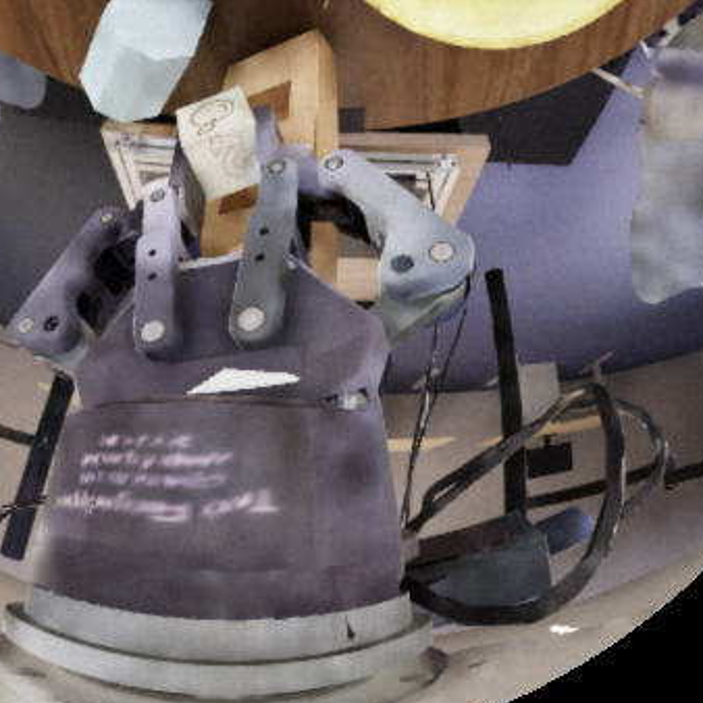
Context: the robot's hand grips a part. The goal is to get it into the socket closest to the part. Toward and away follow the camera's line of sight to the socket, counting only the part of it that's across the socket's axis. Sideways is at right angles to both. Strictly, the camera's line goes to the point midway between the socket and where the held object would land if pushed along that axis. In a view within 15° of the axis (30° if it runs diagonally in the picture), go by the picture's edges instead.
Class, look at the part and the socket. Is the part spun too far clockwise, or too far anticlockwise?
anticlockwise

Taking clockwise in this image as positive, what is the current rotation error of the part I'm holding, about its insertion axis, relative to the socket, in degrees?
-23°

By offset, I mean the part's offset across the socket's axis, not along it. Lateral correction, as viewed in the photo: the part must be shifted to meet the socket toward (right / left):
Right

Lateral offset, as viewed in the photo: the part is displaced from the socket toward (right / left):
Left

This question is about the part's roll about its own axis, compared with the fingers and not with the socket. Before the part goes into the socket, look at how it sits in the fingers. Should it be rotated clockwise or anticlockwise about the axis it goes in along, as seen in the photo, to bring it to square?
It should be rotated clockwise.

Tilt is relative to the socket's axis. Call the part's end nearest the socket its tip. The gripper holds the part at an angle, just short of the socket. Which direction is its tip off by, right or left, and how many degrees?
Left, 15 degrees

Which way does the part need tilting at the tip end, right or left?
Right
